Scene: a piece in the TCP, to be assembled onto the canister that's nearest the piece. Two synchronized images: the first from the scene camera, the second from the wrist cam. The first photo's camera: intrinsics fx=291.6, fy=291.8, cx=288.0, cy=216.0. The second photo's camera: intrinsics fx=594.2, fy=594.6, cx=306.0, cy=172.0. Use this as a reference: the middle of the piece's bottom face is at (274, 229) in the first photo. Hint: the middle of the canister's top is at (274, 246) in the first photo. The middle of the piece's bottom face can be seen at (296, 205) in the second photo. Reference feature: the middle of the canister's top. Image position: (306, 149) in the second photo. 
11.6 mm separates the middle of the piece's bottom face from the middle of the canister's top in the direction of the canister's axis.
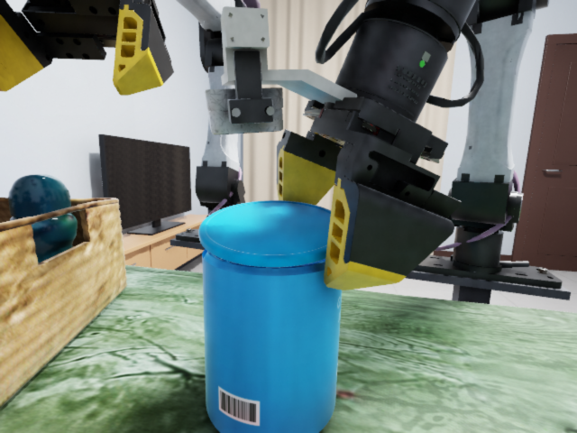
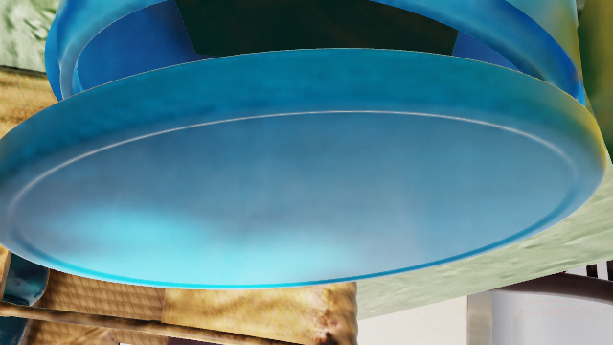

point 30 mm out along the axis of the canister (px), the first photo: (274, 203)
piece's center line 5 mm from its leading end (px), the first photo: (274, 223)
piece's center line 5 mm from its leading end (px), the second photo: (298, 231)
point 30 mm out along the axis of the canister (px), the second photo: (286, 308)
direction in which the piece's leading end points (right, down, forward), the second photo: [-0.08, -0.93, 0.37]
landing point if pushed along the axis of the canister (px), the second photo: (303, 148)
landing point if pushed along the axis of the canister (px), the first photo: (274, 245)
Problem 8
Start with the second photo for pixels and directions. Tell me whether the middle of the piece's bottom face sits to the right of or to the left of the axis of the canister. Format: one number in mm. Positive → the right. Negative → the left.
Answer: -1
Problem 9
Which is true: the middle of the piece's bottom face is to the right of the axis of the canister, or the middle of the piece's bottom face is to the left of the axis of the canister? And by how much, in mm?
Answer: left, 1 mm
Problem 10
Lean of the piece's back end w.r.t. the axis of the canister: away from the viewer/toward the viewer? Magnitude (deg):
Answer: away, 2.6°
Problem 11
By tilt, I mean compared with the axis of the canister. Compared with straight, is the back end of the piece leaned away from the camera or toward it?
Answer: Away from the camera
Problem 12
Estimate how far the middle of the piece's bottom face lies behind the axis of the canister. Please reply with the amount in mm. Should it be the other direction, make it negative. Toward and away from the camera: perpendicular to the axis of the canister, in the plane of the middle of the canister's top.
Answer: -1
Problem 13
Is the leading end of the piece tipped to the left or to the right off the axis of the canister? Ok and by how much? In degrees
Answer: left, 11.1°
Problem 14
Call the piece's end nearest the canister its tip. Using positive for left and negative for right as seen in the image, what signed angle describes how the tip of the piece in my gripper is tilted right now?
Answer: 11.1°
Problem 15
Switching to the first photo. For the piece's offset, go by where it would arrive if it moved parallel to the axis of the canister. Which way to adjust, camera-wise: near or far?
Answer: Near.
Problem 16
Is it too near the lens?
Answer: No
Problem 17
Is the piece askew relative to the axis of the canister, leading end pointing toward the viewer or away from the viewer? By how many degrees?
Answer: away, 11.4°
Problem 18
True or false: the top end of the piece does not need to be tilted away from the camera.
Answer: False
